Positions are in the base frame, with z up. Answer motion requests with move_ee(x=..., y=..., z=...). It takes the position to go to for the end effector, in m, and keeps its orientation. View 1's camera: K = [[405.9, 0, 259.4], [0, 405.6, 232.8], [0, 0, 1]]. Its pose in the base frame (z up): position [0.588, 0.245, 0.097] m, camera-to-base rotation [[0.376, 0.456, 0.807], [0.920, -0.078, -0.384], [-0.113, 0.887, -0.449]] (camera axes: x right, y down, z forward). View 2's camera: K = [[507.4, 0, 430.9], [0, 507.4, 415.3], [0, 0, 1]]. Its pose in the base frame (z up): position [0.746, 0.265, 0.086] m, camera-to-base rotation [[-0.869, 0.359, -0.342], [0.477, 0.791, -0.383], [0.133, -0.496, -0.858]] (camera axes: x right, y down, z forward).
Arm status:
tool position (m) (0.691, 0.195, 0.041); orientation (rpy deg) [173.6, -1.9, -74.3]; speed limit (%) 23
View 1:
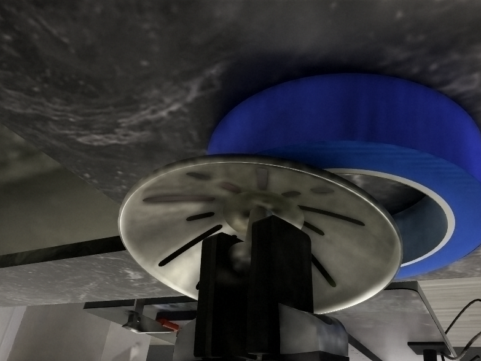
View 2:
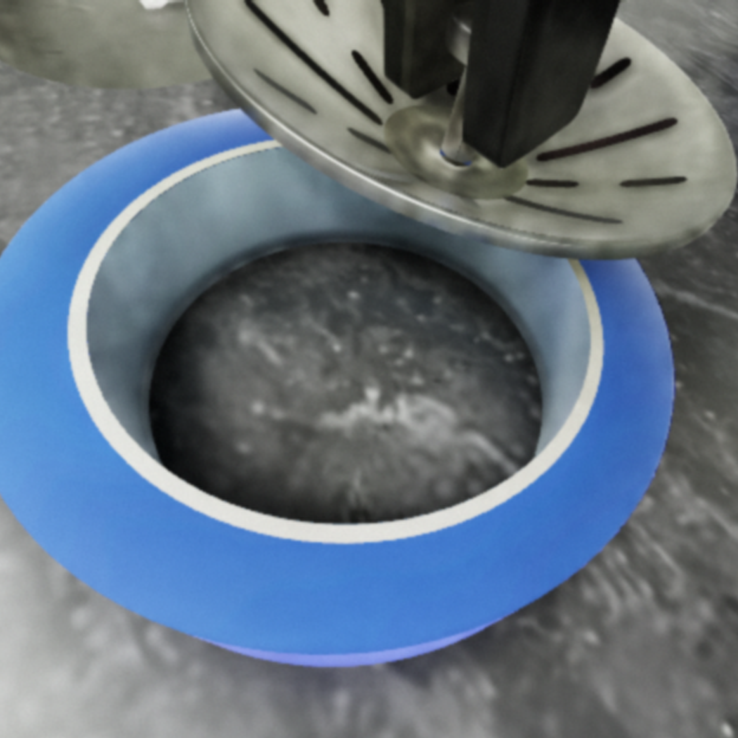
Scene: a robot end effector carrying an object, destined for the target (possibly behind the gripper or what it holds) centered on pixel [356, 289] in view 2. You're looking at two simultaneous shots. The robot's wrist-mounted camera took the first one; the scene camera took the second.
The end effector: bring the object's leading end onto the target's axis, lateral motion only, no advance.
move_ee(x=0.719, y=0.213, z=0.041)

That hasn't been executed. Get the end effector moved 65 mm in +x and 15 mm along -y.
move_ee(x=0.756, y=0.180, z=0.041)
